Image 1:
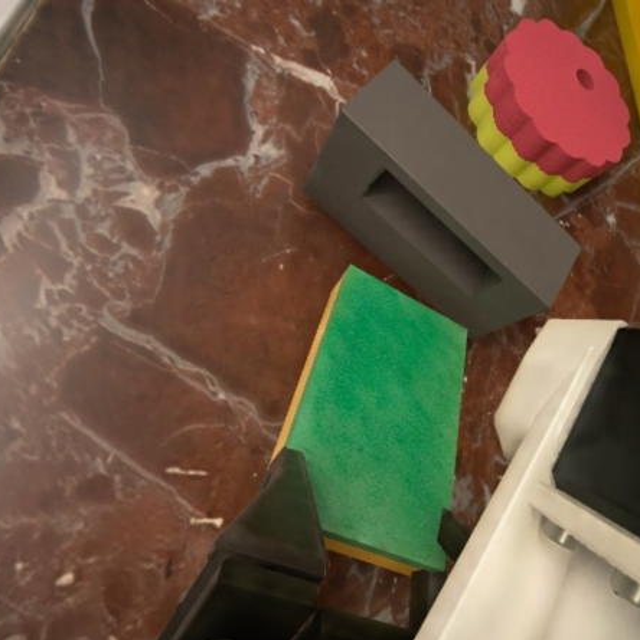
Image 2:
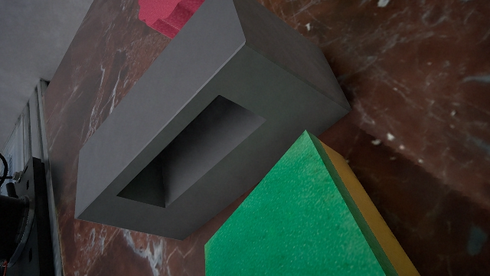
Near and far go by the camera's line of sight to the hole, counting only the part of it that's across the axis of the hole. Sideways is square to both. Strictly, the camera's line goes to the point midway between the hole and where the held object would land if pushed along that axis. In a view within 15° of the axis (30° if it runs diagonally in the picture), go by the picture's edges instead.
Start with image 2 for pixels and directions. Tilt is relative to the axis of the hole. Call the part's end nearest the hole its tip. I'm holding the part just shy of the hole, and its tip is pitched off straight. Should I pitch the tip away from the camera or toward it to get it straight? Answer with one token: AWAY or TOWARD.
TOWARD

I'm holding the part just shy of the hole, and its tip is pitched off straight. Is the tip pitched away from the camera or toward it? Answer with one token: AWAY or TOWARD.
AWAY

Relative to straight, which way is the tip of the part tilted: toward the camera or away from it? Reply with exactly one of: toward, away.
away

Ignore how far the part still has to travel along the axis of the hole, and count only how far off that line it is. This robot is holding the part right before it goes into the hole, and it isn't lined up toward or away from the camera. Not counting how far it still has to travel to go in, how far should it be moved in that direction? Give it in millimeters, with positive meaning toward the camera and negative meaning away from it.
+13.2 mm

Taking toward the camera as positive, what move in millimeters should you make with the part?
13.2 mm

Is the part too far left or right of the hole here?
right

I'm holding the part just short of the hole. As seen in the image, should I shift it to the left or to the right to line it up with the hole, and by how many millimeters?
To the left, 31.1 mm
